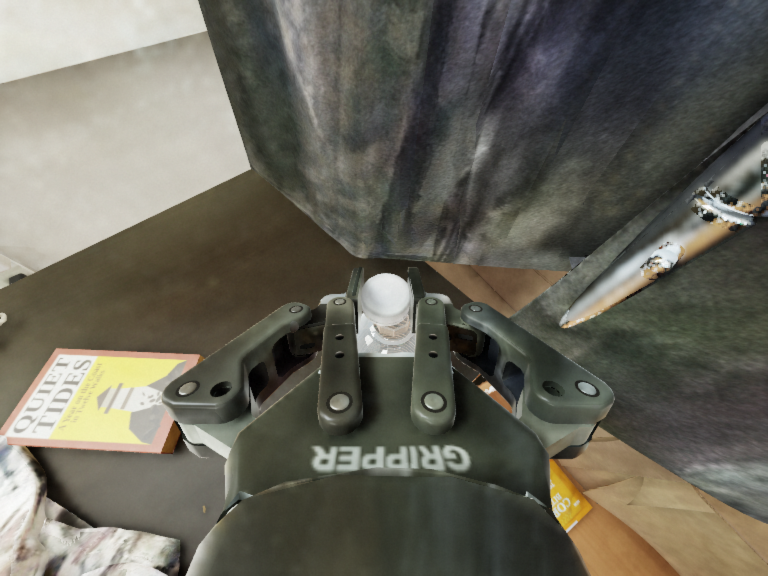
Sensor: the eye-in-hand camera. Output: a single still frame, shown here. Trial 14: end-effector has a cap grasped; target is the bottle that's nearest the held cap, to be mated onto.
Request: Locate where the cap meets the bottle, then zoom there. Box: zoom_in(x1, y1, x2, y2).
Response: zoom_in(350, 240, 450, 340)
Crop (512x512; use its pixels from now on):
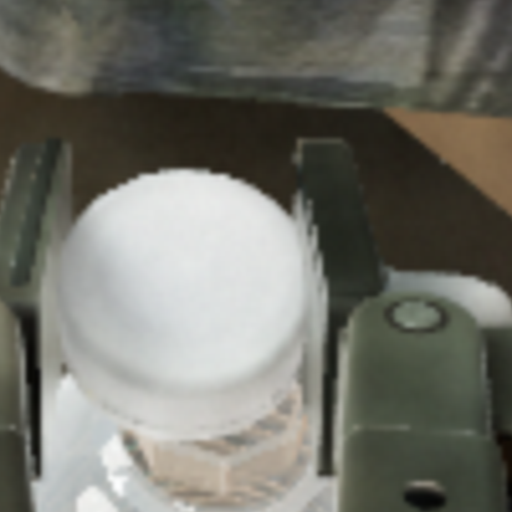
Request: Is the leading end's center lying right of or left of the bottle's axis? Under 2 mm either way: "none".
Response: Left
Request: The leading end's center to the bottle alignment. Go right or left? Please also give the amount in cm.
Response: Right, 0.41 cm
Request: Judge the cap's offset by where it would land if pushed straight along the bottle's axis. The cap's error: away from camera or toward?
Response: Away from the camera.
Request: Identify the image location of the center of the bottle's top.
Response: (219, 376)
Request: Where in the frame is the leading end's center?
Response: (184, 327)
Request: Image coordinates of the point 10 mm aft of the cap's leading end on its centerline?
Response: (185, 283)
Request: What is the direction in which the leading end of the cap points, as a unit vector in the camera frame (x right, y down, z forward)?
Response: [-0.01, 0.53, 0.85]
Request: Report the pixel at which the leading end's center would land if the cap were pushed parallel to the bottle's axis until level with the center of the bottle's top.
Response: (184, 359)
